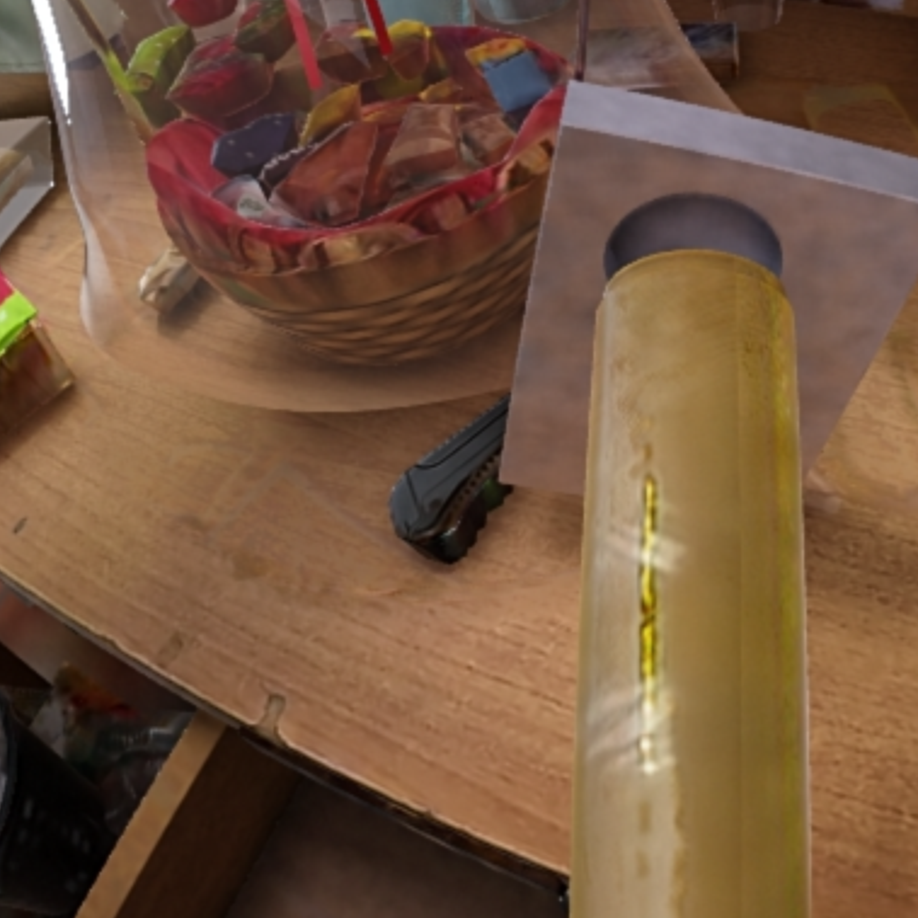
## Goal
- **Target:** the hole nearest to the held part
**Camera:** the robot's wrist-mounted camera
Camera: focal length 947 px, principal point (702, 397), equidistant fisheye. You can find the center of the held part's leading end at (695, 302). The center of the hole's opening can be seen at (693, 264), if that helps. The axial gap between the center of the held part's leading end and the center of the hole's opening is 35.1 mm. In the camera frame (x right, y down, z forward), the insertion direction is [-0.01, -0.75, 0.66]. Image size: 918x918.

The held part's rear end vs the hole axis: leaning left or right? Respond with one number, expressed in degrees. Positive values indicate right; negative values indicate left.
-0.7

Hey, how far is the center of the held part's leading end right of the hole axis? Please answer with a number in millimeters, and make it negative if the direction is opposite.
0.5

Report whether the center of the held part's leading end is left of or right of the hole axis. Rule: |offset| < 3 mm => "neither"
neither

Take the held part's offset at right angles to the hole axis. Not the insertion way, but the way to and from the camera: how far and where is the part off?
19.0 mm too close to the camera

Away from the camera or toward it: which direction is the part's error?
Toward the camera.

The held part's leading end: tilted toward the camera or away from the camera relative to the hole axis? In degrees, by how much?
Toward, 15.1 degrees

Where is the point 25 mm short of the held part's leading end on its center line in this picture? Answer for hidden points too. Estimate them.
(694, 404)

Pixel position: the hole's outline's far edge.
(693, 328)

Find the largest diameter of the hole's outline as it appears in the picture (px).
178 px

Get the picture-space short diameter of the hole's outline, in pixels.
135 px

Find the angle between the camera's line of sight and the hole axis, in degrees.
40.5 degrees

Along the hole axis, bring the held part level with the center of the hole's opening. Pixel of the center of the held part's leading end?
(695, 206)
